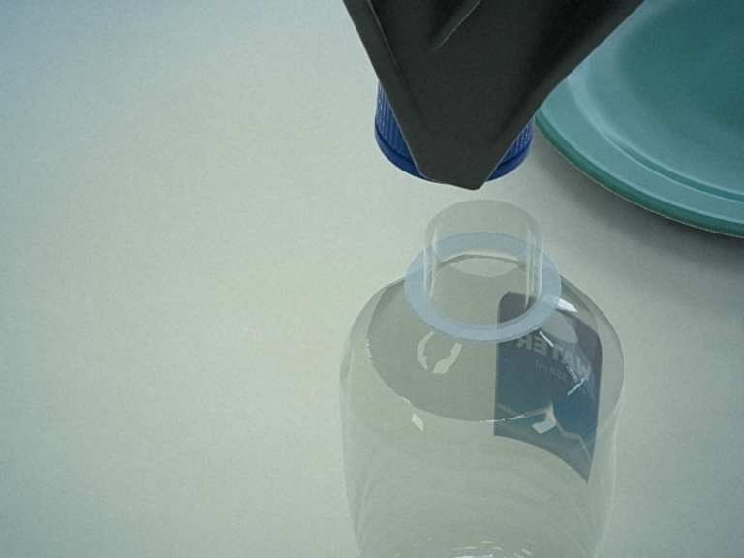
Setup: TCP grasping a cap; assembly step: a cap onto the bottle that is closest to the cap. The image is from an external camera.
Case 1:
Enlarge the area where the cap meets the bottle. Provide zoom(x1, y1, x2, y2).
zoom(300, 50, 590, 340)
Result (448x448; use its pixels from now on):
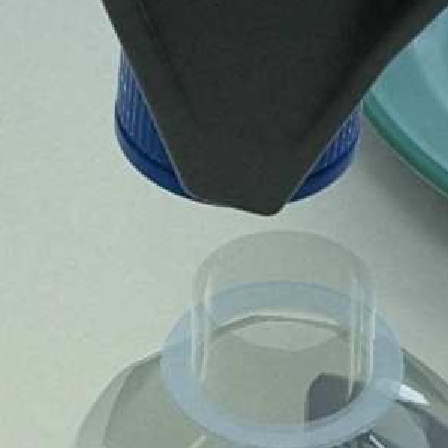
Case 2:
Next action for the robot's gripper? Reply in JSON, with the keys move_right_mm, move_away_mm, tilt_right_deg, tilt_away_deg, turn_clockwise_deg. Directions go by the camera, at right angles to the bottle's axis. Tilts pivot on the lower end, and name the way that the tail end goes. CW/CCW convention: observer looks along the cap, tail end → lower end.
{"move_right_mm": 6.2, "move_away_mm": 0.9, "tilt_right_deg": -4, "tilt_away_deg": -1, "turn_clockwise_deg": 0}
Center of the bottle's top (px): (283, 291)
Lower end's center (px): (236, 129)
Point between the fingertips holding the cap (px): (207, 125)
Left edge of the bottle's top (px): (190, 290)
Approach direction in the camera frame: [0.02, 0.72, 0.70]
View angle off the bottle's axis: 47 degrees
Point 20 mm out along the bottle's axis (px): (285, 174)
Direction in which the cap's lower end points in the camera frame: [-0.04, 0.72, 0.69]
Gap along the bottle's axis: 28 mm
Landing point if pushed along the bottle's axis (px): (235, 296)
